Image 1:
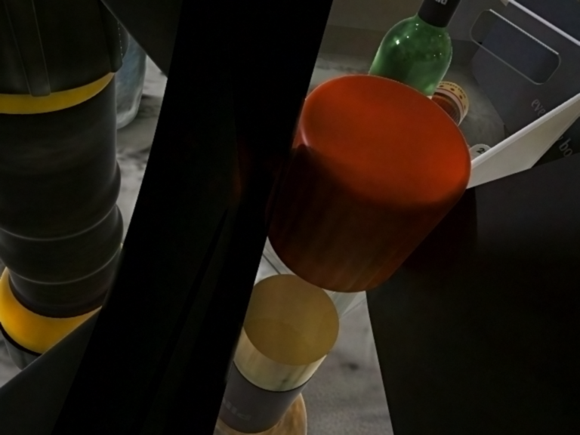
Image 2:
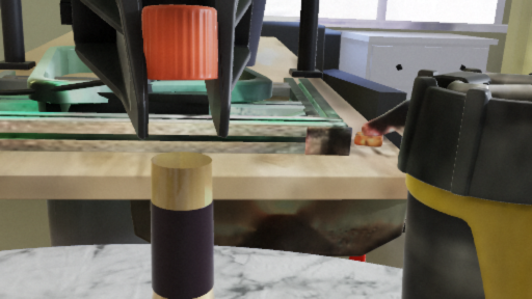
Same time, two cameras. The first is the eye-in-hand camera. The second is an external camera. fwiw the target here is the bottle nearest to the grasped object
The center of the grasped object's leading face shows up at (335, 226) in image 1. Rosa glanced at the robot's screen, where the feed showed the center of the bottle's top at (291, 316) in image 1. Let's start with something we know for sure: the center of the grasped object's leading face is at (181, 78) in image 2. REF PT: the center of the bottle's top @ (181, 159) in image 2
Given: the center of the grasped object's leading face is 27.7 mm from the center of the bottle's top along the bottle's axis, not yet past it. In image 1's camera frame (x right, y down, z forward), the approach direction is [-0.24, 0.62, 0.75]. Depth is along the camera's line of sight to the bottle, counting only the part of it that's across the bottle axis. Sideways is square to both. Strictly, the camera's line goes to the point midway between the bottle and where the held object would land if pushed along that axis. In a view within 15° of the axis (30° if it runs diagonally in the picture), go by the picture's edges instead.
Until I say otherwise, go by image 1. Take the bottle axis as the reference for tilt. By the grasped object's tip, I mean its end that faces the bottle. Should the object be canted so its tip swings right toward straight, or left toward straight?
Right

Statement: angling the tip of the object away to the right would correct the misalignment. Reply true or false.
true
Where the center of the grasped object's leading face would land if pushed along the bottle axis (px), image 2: (181, 161)

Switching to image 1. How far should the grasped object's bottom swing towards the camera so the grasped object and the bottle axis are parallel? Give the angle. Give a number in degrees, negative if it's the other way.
5

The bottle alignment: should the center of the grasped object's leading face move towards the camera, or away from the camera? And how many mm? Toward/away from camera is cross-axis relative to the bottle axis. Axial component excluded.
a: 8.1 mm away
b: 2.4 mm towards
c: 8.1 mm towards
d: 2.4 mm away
b

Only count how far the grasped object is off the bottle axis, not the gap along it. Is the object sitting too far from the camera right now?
Yes
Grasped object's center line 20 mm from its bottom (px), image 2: (179, 14)
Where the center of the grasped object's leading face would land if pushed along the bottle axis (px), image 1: (294, 306)
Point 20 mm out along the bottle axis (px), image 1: (319, 263)
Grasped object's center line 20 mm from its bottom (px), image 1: (384, 143)
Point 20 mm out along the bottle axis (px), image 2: (181, 100)

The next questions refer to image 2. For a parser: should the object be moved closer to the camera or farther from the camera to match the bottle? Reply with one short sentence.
It should be moved farther from the camera.

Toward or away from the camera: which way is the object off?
Toward the camera
